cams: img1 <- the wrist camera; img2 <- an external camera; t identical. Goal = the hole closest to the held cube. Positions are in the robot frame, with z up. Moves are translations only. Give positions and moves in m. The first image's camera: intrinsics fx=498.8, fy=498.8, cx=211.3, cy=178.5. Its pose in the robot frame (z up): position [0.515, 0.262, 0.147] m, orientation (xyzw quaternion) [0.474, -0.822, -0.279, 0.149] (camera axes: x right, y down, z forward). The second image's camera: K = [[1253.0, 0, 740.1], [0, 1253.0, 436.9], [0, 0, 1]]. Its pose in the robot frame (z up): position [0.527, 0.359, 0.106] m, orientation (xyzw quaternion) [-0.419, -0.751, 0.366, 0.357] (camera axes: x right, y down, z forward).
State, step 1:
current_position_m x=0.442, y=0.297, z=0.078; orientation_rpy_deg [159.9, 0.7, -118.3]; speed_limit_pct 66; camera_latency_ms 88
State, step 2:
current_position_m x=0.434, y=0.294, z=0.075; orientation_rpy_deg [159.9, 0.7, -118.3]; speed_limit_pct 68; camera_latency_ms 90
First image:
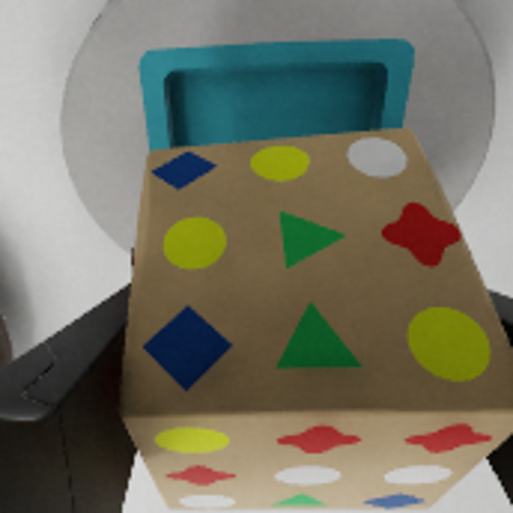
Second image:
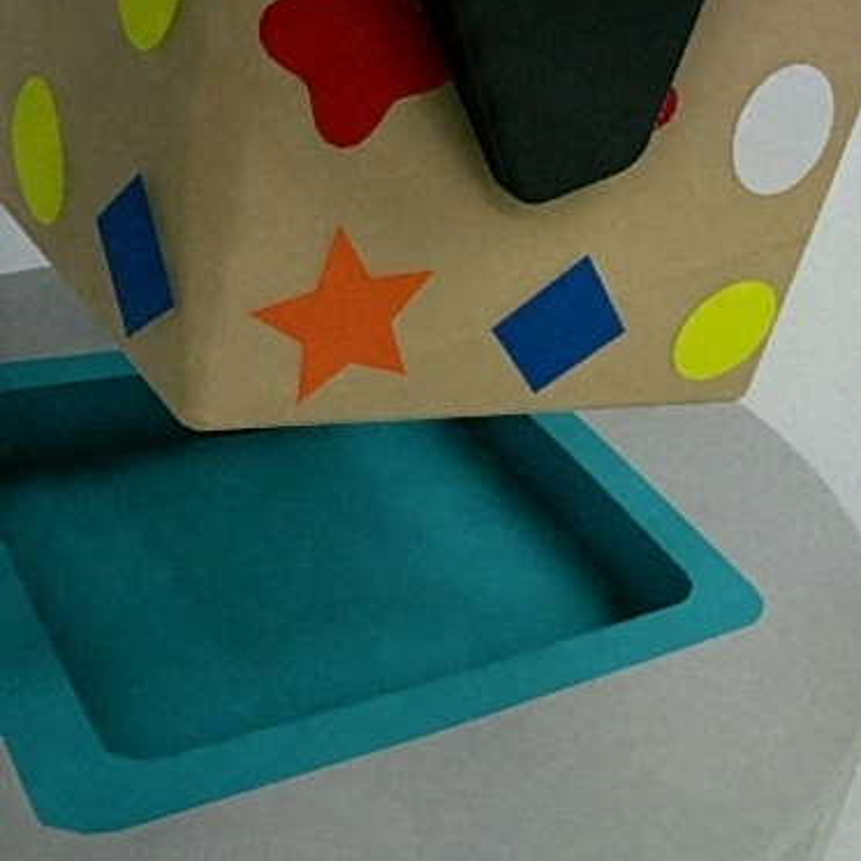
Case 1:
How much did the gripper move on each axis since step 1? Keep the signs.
x=-0.008, y=-0.003, z=-0.003
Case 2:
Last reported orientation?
[159.9, 0.7, -118.3]
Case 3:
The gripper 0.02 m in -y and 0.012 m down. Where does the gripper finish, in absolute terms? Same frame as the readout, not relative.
x=0.434, y=0.274, z=0.063
